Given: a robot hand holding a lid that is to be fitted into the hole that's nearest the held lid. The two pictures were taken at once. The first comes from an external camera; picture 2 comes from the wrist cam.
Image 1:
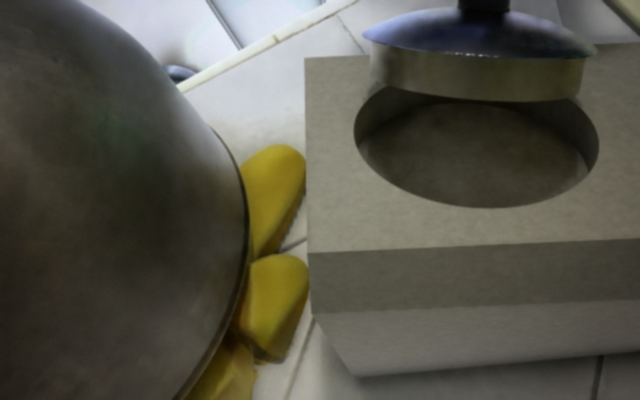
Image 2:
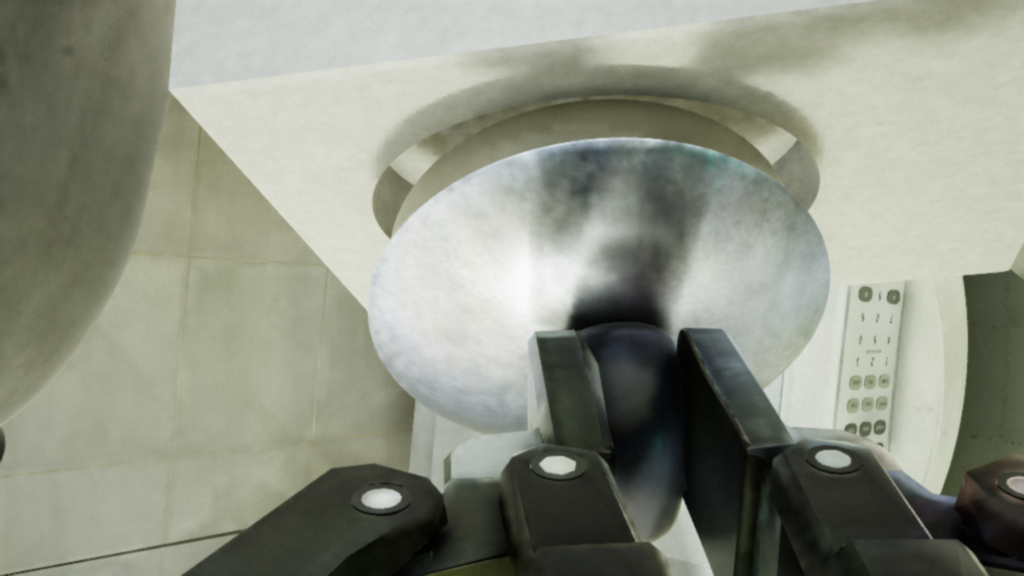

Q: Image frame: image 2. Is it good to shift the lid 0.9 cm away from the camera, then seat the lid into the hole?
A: Not yet. Swing the lid's tail end 3° left and 21° away from the camera, pivoting on its leading end. Then make that move, and guide it straight in.
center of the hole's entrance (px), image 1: (473, 129)
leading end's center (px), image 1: (472, 79)
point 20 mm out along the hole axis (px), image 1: (479, 76)
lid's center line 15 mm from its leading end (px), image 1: (477, 33)
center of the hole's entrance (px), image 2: (593, 207)
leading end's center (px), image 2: (591, 256)
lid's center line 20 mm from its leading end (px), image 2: (603, 348)
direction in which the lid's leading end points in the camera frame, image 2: [-0.05, -0.74, 0.67]
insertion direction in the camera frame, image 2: [-0.03, -0.93, 0.36]
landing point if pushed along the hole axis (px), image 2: (587, 185)
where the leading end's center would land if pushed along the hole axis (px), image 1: (468, 114)

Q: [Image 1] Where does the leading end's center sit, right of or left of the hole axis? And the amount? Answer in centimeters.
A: 0.2 cm left

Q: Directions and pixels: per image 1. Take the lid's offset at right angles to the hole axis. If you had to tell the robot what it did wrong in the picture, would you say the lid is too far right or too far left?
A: I'd say it's too far left.

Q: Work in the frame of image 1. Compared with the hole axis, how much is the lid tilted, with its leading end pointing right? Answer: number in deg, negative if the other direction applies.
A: 0
